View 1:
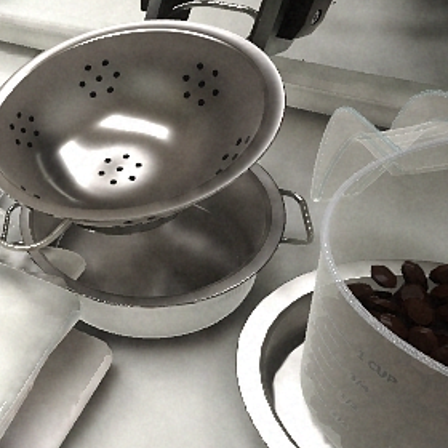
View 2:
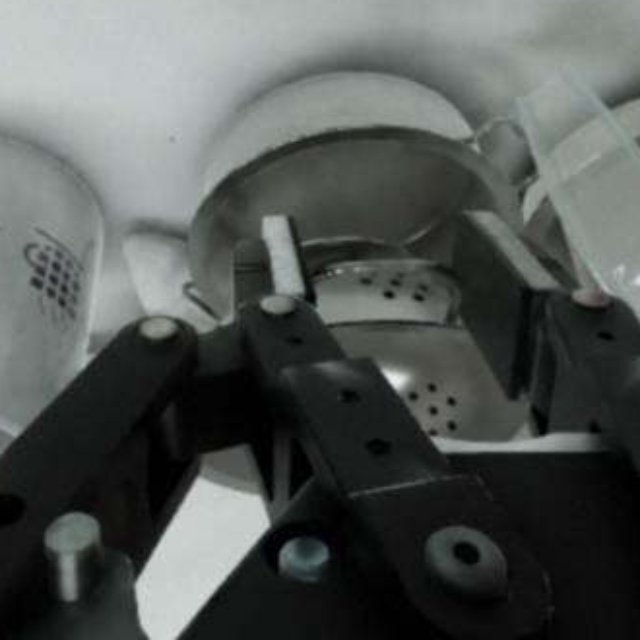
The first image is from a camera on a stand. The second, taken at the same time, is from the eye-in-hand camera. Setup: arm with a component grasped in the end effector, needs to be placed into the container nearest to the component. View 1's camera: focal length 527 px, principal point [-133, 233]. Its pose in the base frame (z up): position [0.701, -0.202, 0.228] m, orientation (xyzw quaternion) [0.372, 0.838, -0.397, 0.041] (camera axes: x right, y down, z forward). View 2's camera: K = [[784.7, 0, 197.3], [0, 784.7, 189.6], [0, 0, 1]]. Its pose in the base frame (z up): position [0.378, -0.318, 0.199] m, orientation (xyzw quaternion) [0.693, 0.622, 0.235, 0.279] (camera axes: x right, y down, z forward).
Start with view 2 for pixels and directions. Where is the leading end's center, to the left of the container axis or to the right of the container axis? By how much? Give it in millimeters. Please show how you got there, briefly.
Leading end at [333, 297], container at [351, 256]
Gap along the axis ≈ 14.6 mm
Pushed straight in, it lands at [328, 259]
Its miss has a component of 24.0 px left
Scale that way ≈ 3.34 px/mm
Offset = 24.0 / 3.34 = 7.2 mm
Answer: left, 7.2 mm
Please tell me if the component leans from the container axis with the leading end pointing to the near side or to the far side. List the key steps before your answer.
Leading end at [333, 297]
10 mm back along its center line: [337, 326]
If it were straight, that would be at [336, 324]
The difference has a component of 2.2 px to the far side
At about 2.17 px/mm, that's 2.2 / 2.17 = 1.0 mm
Its tail end leans asin(1.0 / 10) = 6° that way, so its leading end points to the near side
Answer: near side
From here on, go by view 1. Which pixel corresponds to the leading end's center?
[121, 180]
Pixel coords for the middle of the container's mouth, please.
[138, 208]
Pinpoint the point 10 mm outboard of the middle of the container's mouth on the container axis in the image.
[138, 192]
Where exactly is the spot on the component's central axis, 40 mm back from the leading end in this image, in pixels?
[111, 111]
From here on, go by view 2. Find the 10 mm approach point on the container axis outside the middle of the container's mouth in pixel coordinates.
[355, 281]
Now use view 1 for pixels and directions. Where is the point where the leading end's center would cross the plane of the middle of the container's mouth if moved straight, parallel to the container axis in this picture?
[122, 203]
